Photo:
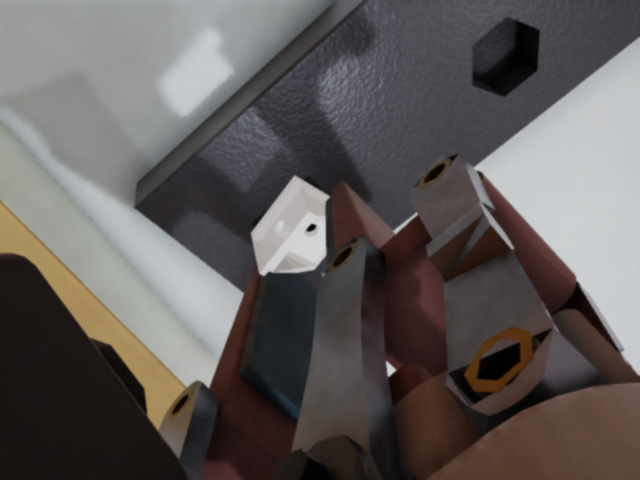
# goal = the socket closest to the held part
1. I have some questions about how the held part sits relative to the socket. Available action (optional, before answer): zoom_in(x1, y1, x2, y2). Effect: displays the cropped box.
zoom_in(160, 90, 400, 330)
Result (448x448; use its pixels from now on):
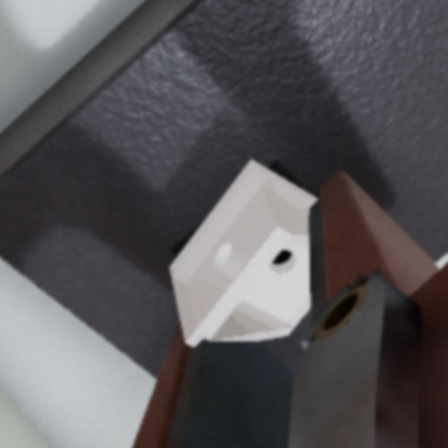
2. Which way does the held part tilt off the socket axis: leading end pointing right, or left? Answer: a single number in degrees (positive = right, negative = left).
0
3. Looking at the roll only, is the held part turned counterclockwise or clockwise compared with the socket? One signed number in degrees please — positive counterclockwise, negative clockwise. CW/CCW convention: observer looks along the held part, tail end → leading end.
13
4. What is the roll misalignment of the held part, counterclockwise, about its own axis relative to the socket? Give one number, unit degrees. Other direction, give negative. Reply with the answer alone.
13
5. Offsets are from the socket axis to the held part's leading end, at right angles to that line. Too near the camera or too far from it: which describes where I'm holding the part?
Too near the camera.
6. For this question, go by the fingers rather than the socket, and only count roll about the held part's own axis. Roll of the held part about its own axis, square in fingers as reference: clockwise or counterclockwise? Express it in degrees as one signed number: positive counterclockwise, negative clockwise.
9
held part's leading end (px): (268, 247)
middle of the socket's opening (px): (269, 250)
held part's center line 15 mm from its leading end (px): (288, 301)
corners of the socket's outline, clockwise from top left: (169, 250), (276, 159), (365, 250), (263, 332)
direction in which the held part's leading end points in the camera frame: [-0.21, -0.53, 0.82]
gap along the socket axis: 4.5 mm
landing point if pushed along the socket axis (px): (263, 232)
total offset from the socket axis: 3.5 mm
